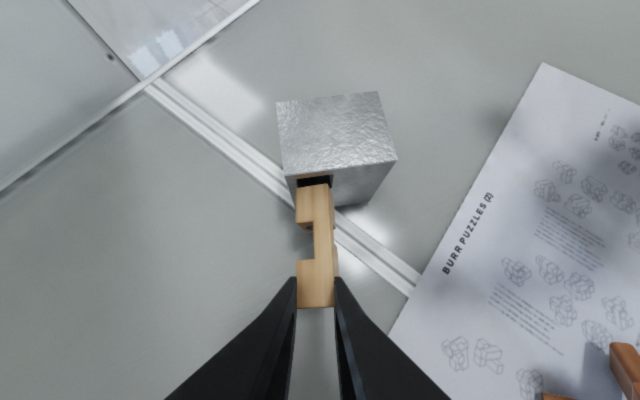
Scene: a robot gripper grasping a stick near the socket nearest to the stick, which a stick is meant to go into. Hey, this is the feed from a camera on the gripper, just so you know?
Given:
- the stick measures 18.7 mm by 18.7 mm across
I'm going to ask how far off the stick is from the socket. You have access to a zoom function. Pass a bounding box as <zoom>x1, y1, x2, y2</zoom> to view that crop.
<zoom>250, 140, 430, 320</zoom>
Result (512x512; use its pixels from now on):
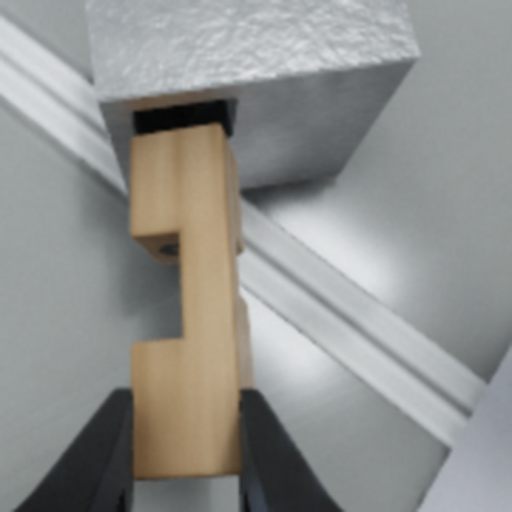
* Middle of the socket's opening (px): (184, 125)
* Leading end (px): (186, 148)
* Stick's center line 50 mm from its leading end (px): (196, 401)
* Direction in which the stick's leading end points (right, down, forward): [-0.04, -0.90, 0.43]
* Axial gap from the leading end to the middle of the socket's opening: 2.9 mm
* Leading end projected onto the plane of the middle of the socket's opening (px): (184, 135)
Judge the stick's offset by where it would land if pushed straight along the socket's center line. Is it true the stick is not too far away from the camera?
No
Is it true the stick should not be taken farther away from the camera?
Yes
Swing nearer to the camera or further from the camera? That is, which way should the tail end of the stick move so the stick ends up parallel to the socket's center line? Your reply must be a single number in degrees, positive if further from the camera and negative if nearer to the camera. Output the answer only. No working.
7
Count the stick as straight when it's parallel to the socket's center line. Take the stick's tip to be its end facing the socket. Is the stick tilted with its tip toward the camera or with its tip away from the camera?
It's tilted 7° with its tip away from the camera.
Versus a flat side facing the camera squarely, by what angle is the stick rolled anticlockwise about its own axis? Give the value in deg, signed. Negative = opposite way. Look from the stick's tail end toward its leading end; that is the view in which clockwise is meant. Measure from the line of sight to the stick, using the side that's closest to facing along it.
13
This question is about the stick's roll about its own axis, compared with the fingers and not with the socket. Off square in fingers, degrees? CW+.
-13°
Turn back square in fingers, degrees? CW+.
+13°
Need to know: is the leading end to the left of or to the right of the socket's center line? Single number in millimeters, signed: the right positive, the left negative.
-0.4
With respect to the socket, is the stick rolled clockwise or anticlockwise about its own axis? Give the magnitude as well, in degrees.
Anticlockwise, 13°
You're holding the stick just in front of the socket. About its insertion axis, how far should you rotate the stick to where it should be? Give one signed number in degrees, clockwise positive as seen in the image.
+13°
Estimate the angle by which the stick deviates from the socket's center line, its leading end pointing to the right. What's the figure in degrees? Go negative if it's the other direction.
6
